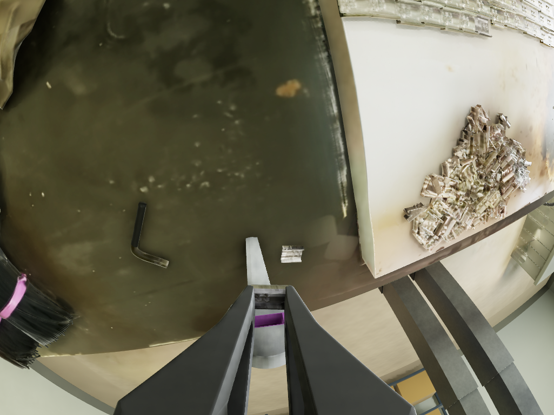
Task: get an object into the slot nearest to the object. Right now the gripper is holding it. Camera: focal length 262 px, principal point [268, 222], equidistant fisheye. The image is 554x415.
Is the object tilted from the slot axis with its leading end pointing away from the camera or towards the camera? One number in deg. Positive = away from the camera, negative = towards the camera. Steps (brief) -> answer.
If it were straight, the object would be seen about 39° from end-on
It's seen about 34° from end-on
Its tail end leans 39 - 34 = 5° towards the camera, so its leading end points away from the camera
So: 5
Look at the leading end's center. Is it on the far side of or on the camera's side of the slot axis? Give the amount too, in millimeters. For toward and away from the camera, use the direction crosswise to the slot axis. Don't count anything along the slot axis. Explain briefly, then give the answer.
Leading end at [269, 306], slot at [264, 320]
Gap along the axis ≈ 11.9 mm
Pushed straight in, it lands at [270, 321]
Its miss has a component of 1.6 px towards the camera
Scale that way ≈ 1.68 px/mm
Offset = 1.6 / 1.68 = 1.0 mm
So: 1.0 mm to the camera's side
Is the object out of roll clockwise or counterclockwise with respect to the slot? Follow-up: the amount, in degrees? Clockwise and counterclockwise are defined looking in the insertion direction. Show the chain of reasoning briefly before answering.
Across its leading end, its midline runs from [252, 306] to [287, 306]
Matched to the slot, that would run from [252, 308] to [286, 304]
So it's rolled about 10° clockwise
So: 10° clockwise
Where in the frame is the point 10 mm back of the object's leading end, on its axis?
[269, 293]
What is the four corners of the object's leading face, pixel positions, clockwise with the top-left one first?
[252, 302], [287, 303], [287, 310], [252, 309]
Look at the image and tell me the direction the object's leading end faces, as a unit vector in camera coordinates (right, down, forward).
[0.01, 0.79, 0.61]
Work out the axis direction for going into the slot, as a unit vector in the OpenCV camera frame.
[0.02, 0.84, 0.55]
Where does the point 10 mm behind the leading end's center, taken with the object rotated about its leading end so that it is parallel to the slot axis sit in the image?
[269, 291]
